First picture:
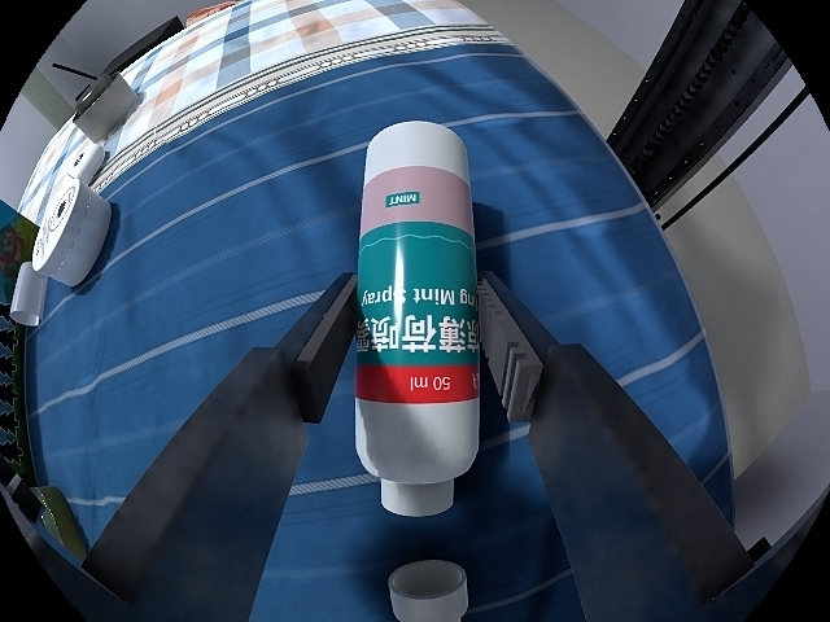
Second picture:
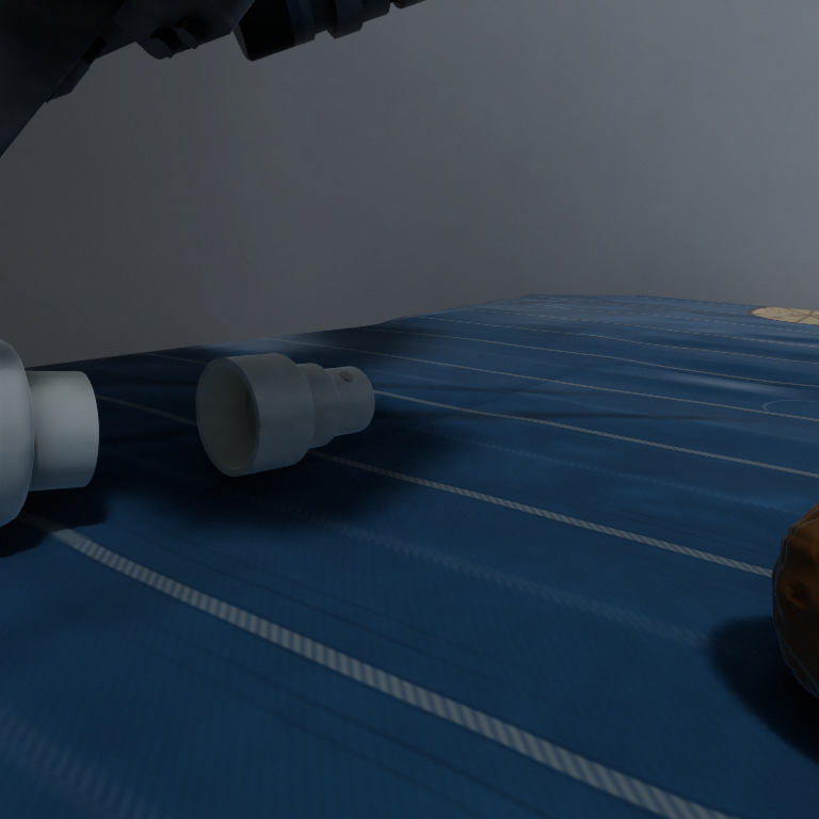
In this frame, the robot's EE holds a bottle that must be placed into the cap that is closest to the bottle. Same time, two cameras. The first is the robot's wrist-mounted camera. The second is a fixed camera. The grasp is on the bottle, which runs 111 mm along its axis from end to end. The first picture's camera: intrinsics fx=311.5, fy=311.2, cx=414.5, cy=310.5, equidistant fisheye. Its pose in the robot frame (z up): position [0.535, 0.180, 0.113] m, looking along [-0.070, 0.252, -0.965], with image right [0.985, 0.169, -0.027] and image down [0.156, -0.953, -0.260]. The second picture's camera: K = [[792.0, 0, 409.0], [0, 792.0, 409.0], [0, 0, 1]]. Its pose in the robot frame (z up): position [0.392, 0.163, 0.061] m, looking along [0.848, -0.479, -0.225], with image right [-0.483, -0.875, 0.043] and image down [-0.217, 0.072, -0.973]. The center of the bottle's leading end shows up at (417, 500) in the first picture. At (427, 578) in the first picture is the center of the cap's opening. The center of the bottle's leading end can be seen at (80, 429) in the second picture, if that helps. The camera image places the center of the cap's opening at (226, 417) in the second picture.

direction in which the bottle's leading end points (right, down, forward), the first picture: [0.00, 0.99, -0.17]
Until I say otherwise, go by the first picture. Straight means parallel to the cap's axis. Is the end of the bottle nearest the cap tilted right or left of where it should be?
left
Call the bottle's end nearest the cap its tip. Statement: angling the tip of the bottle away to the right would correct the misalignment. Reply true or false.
true
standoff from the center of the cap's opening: 29.9 mm
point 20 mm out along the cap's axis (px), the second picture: (132, 430)
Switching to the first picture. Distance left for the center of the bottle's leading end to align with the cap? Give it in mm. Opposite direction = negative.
-0.2
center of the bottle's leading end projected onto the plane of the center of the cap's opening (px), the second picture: (226, 409)
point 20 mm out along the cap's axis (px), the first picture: (421, 527)
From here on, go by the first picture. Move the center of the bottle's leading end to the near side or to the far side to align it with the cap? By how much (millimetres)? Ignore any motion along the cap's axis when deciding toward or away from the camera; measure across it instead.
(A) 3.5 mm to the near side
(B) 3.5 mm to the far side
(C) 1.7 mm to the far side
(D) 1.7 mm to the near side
C
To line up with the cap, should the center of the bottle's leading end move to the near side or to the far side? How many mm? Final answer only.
1.7 mm to the far side
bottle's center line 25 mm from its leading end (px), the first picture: (417, 419)
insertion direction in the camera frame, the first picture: [0.10, 0.96, -0.25]
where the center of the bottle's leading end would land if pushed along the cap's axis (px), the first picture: (426, 580)
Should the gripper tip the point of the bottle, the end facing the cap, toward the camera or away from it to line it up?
Toward the camera
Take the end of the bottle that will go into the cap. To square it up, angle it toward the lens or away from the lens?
Toward the lens
